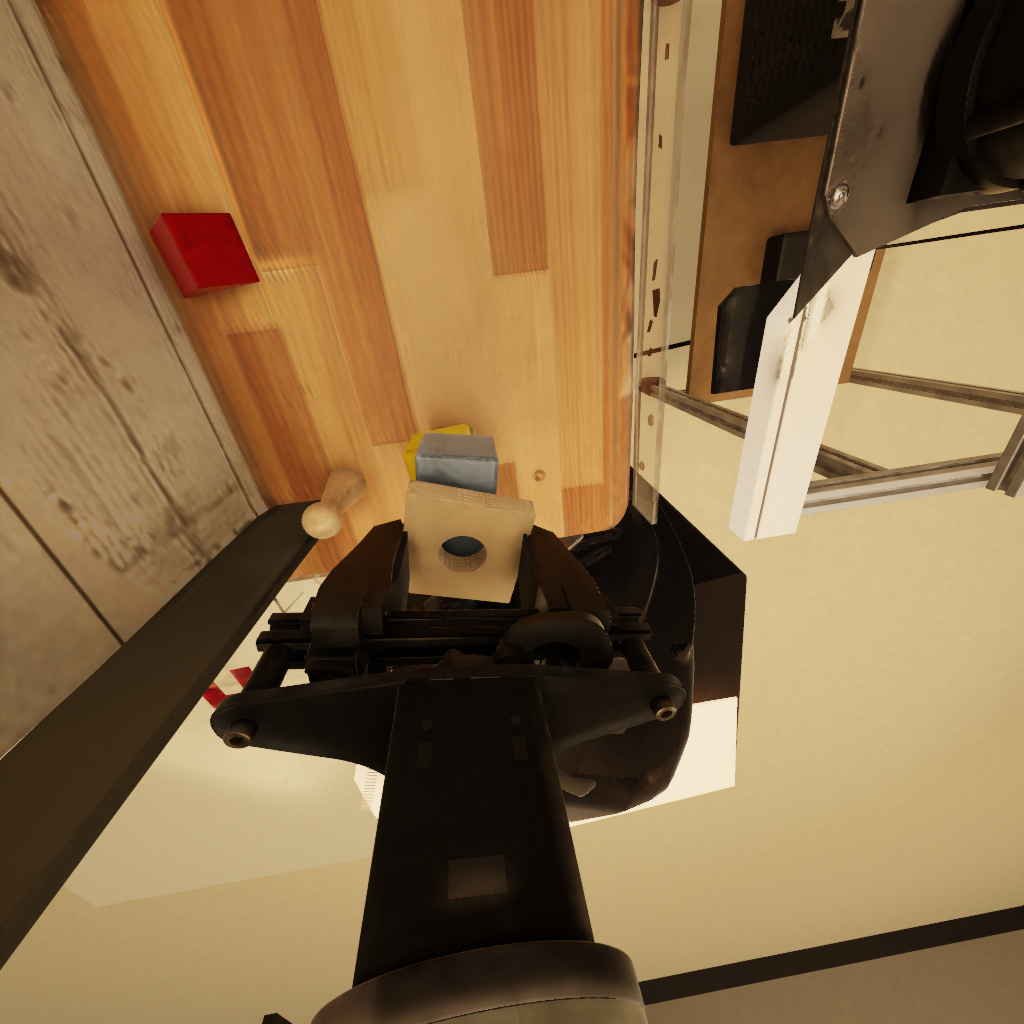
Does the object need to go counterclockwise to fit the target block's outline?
Yes
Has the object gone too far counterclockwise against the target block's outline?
No
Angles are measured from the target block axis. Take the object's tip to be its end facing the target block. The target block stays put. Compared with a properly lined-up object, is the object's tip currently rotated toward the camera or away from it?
The tip is rotated 7° toward the camera.
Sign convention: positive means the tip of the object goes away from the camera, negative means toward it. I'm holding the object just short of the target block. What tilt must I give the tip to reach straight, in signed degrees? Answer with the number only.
7
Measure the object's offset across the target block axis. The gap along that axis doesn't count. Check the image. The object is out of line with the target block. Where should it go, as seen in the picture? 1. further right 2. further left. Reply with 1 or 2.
2
